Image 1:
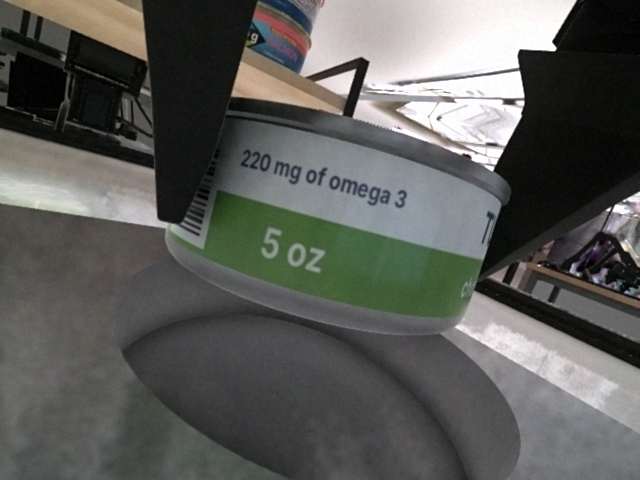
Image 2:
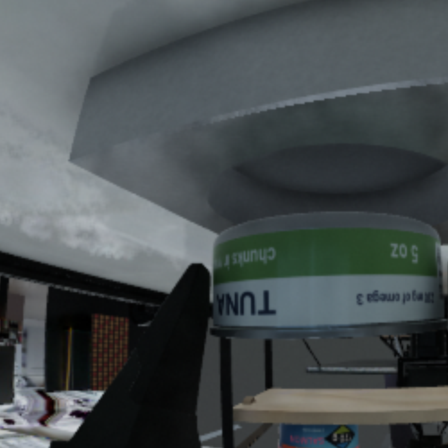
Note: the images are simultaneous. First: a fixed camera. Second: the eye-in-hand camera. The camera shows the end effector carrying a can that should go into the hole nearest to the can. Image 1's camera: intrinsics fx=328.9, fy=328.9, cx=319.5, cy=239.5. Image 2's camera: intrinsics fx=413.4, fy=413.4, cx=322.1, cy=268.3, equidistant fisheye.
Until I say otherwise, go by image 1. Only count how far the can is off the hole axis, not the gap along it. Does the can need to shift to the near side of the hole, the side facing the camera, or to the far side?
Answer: near
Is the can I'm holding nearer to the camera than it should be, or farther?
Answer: It's farther than it should be.
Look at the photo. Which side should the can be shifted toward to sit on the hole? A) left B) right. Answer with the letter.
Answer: B
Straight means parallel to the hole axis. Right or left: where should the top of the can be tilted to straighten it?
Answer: right
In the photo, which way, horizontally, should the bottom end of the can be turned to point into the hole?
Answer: Left
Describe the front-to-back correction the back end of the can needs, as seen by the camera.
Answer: Leaning toward the camera
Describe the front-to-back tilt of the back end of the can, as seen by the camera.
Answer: Leaning away from the camera
